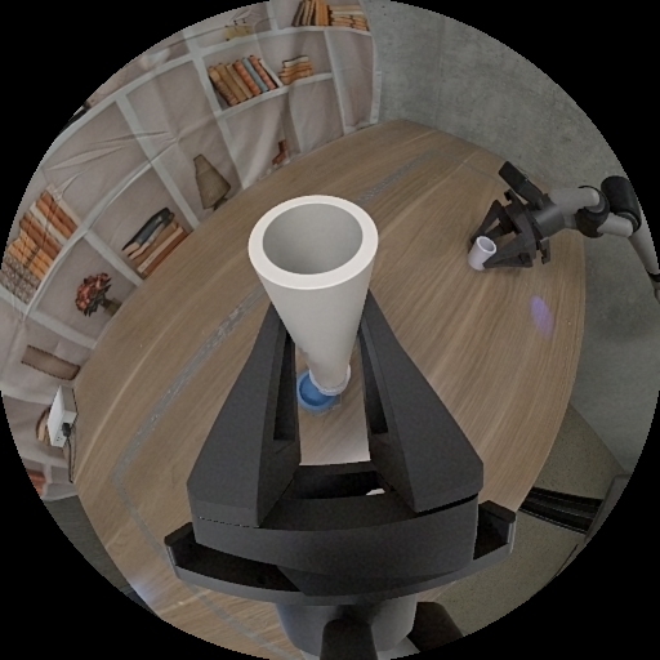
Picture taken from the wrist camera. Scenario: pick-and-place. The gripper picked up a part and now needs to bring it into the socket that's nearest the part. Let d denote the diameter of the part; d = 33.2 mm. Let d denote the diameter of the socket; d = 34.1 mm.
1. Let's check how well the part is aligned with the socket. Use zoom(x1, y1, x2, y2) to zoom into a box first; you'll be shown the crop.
zoom(270, 300, 400, 430)
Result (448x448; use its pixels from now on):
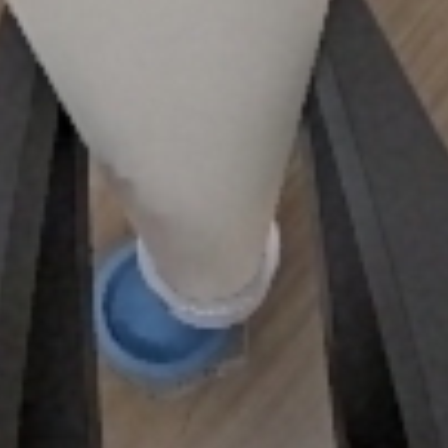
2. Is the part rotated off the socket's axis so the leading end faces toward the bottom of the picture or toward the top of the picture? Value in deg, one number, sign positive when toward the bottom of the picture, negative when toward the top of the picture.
-2
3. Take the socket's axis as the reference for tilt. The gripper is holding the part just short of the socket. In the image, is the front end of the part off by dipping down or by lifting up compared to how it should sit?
up
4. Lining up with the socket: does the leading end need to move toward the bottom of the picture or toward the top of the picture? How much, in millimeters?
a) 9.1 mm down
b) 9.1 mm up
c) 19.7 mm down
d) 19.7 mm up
a
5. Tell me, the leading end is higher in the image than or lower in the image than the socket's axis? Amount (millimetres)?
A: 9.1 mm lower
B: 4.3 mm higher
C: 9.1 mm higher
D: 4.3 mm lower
C
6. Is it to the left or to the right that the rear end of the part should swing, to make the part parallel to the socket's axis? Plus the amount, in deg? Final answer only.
4° left
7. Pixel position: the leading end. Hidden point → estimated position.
[211, 270]
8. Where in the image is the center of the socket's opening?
[160, 304]
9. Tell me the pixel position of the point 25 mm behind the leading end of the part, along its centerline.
[209, 256]
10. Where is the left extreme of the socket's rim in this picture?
[102, 304]
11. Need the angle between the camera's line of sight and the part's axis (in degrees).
8
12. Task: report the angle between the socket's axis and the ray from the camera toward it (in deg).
12
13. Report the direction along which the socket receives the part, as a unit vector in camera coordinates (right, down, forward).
[0.10, 0.38, 0.92]
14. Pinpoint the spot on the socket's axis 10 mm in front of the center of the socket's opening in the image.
[154, 299]
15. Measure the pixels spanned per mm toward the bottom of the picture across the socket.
3.4
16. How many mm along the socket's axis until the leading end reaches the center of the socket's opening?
Can't tell exactly from nearly end-on: about 0 to 21 mm. A look from the side would settle it.
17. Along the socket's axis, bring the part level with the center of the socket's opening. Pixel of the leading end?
[212, 272]
